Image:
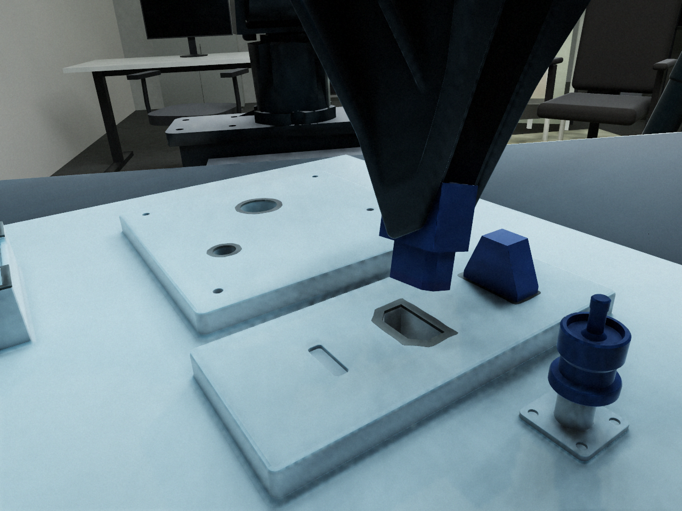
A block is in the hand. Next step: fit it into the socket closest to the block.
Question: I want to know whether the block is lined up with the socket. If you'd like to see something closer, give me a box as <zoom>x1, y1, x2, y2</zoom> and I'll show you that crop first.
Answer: <zoom>290, 170, 530, 410</zoom>
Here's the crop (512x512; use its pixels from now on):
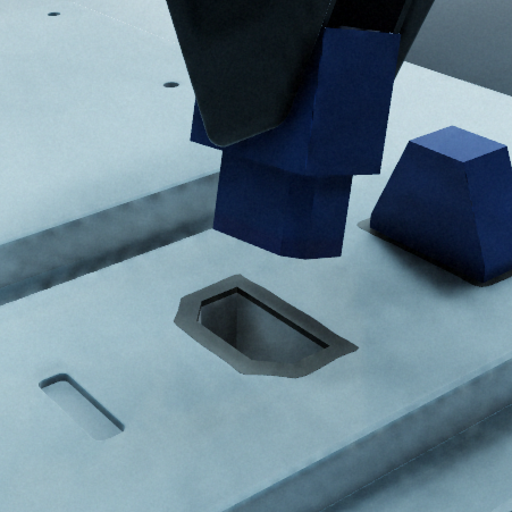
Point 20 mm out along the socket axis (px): (255, 190)
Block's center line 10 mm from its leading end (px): (280, 160)
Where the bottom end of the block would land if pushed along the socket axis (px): (267, 341)
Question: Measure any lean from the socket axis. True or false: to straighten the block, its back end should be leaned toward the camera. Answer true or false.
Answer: true
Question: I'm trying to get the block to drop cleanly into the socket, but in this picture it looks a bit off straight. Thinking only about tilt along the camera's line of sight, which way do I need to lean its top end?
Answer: Toward the camera
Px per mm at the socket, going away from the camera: 4.2
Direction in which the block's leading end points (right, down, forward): [-0.11, 0.98, 0.19]
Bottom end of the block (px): (269, 240)
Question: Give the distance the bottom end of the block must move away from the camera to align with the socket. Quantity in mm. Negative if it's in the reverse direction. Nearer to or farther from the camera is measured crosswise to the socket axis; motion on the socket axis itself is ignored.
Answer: 3.1
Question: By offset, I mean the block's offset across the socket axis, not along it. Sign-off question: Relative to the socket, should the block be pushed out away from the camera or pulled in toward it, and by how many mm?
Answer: Out away from the camera, 3.1 mm
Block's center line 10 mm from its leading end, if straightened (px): (271, 166)
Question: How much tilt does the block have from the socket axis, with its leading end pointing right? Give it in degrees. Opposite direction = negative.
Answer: -6
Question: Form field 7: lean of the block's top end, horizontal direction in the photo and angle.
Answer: Right, 6°
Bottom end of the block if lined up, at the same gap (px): (254, 228)
